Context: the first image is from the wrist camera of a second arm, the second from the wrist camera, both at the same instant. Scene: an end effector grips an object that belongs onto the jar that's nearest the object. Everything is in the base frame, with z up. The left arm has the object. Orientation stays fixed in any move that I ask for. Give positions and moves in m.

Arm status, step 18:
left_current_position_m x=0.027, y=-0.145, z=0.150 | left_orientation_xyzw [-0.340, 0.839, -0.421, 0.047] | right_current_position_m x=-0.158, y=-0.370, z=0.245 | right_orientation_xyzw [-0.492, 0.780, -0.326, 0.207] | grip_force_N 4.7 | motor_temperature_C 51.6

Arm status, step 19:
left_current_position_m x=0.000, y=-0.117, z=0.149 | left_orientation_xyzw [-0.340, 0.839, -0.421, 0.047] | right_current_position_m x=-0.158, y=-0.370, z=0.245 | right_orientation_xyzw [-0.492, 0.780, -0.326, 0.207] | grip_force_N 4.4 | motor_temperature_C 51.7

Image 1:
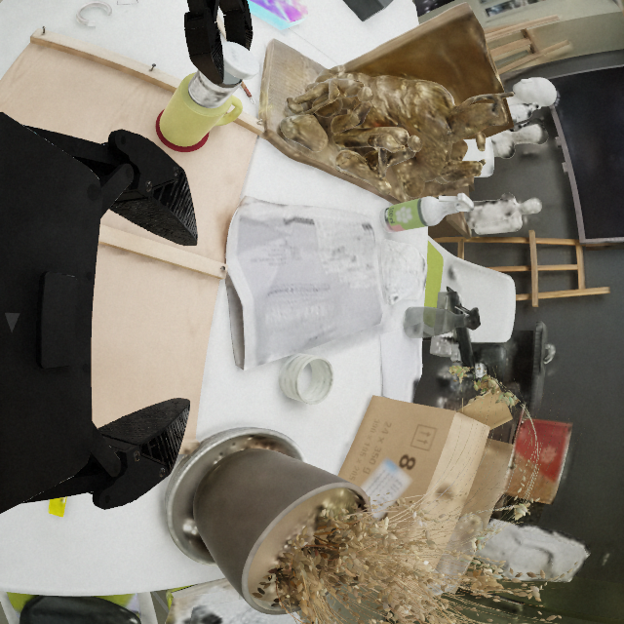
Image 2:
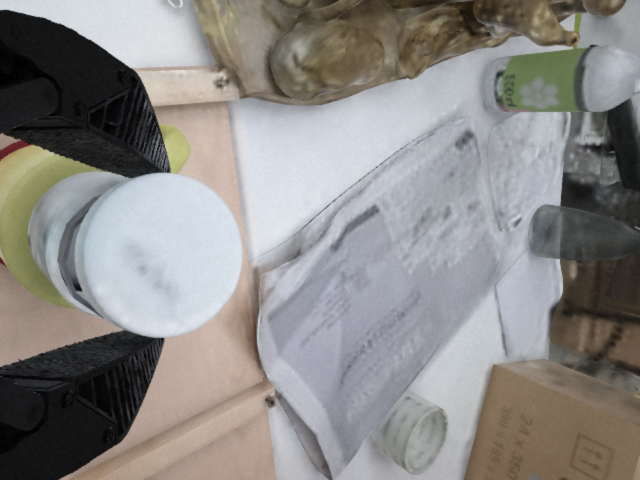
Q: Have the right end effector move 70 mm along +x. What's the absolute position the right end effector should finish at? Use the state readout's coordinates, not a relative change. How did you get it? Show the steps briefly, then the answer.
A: Now at x=-0.158, y=-0.370, z=0.245
Move by x=0.070, y=0.000, z=0.000
x: -0.158 + 0.070 = -0.088
y: -0.370 + 0.000 = -0.370
z: 0.245 + 0.000 = 0.245
Final answer: x=-0.088, y=-0.370, z=0.245
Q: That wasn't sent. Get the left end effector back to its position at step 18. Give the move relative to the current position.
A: x=0.027, y=-0.028, z=0.001
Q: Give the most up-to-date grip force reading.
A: 4.4 N
